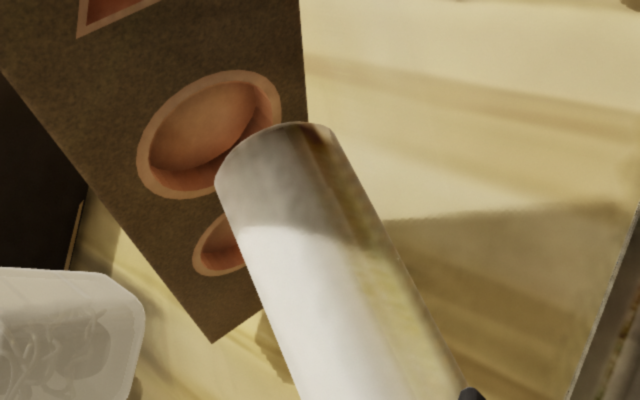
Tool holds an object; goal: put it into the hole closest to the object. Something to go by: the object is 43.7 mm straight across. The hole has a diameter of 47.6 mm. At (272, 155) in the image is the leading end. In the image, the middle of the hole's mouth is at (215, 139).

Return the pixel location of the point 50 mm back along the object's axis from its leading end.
(334, 287)
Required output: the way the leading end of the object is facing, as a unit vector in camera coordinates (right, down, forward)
[-0.41, -0.84, 0.35]
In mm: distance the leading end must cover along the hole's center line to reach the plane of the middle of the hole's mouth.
17.4 mm
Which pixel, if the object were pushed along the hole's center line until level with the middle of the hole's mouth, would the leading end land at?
(245, 124)
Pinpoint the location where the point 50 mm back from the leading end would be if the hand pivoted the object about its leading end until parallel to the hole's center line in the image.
(366, 261)
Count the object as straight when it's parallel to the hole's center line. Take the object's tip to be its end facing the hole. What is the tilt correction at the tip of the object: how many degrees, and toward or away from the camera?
5° away from the camera
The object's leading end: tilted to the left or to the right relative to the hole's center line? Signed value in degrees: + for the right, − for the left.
14
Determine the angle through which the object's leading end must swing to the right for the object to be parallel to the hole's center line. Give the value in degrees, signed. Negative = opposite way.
-14
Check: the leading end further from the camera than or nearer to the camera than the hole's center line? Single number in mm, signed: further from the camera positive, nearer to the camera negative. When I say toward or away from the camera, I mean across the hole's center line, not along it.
4.0
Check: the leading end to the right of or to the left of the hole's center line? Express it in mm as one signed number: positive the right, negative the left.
11.6
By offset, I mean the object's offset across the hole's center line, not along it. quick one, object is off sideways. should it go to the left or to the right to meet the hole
to the left
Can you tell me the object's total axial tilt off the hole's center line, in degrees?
15°
